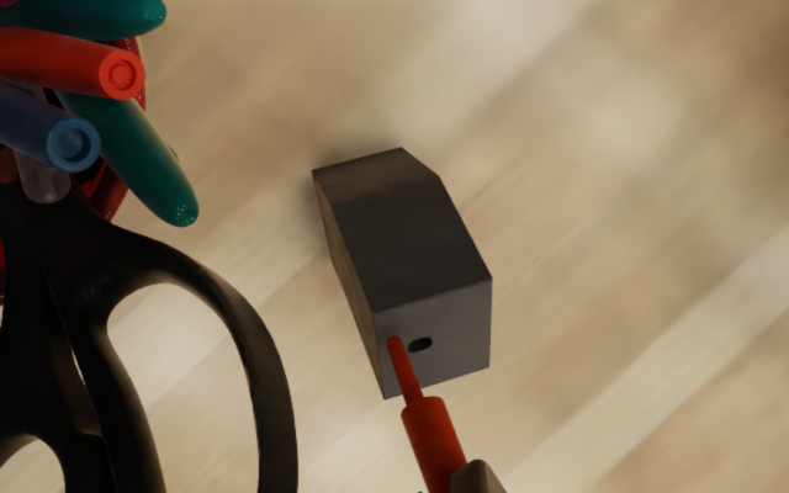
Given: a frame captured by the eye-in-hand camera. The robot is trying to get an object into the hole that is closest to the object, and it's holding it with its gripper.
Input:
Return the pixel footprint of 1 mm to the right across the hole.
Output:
4.2
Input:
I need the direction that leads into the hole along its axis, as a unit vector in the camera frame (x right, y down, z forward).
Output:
[-0.31, -0.70, 0.64]
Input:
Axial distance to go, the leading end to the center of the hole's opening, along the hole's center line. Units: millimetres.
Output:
2 mm
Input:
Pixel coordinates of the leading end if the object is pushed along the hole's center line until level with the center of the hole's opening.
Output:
(389, 332)
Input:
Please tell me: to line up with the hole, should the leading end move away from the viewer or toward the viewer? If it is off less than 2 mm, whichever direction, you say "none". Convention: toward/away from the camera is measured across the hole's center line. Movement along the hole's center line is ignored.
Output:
away
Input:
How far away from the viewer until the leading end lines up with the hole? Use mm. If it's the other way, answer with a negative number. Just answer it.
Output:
9
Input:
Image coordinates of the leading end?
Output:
(392, 338)
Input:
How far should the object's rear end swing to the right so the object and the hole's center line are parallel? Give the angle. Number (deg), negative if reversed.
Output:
1.1
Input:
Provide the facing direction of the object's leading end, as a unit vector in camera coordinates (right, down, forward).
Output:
[-0.29, -0.71, 0.65]
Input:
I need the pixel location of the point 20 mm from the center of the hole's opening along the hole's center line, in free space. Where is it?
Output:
(449, 414)
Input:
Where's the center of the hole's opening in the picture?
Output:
(419, 344)
